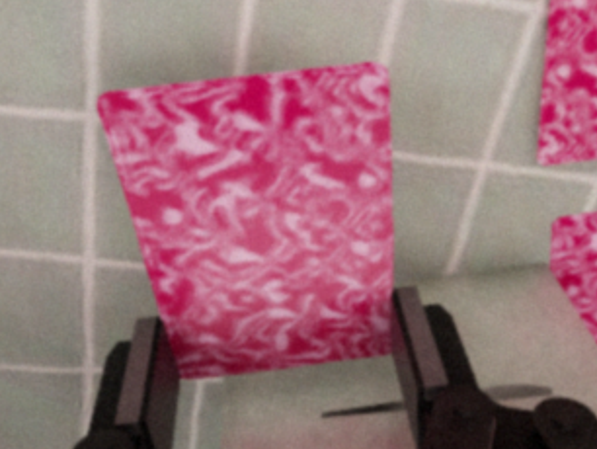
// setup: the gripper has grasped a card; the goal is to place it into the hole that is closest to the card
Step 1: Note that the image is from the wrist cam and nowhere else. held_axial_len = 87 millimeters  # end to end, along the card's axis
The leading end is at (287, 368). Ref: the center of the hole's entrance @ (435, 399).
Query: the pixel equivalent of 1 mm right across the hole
3.7
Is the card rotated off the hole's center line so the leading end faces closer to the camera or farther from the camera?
Farther
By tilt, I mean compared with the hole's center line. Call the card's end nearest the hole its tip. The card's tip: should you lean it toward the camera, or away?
toward
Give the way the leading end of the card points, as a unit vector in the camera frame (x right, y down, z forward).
[0.07, 0.75, 0.65]
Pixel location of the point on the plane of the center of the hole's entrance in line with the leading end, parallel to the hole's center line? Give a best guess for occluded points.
(292, 399)
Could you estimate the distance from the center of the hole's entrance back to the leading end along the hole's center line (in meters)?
0.0117 m
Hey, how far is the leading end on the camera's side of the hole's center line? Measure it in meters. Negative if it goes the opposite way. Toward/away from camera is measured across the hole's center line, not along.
-0.0036
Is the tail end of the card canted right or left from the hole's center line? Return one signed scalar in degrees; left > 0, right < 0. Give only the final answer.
-1.1
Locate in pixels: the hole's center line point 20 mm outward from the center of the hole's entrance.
(435, 344)
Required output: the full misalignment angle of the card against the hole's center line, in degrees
7.4 degrees
